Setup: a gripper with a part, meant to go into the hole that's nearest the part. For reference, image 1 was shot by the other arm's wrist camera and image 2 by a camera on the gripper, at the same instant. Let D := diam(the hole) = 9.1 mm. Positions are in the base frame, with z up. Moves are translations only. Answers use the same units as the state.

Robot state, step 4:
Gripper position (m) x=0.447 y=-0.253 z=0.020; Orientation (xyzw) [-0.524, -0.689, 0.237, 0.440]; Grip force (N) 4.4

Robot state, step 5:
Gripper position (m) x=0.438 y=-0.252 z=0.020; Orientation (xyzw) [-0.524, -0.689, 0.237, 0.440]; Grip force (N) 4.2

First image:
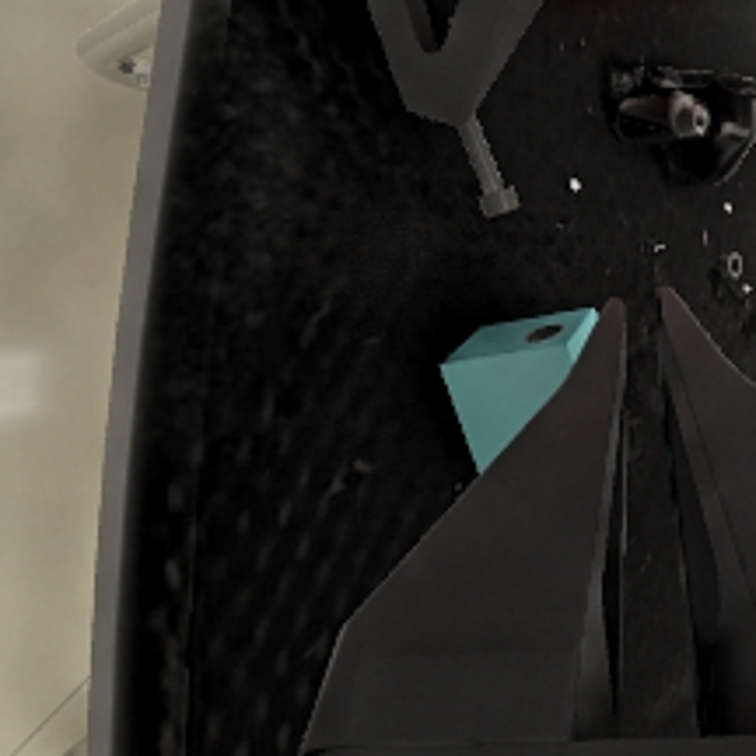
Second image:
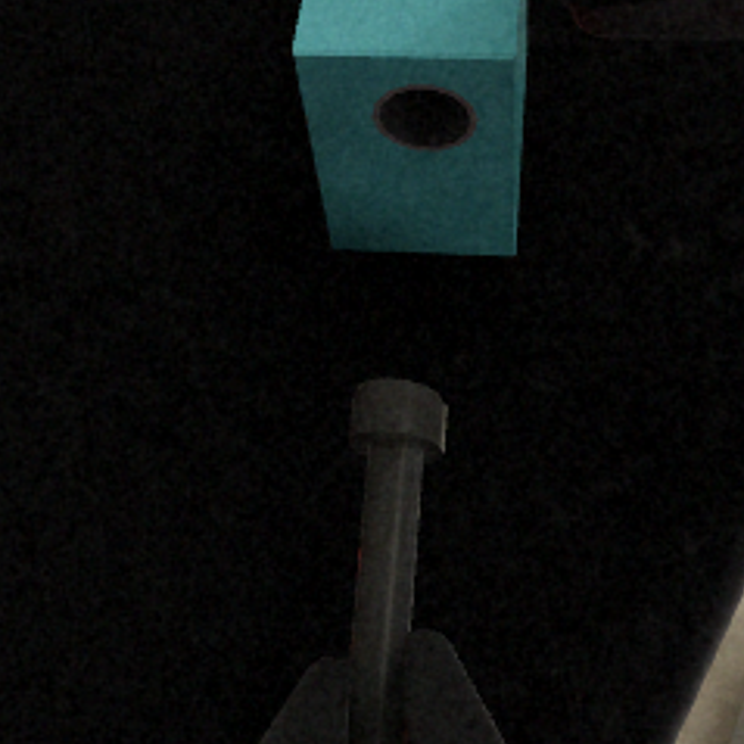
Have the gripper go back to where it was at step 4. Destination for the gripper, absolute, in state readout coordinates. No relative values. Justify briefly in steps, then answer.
Now at x=0.438 y=-0.252 z=0.020
Move by x=0.009 y=-0.001 z=0.000
x: 0.438 + 0.009 = 0.447
y: -0.252 - 0.001 = -0.253
z: 0.020 + 0.000 = 0.020
So: x=0.447 y=-0.253 z=0.020
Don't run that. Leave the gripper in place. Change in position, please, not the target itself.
x=0.000 y=0.000 z=0.000
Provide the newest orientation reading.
[-0.524, -0.689, 0.237, 0.440]
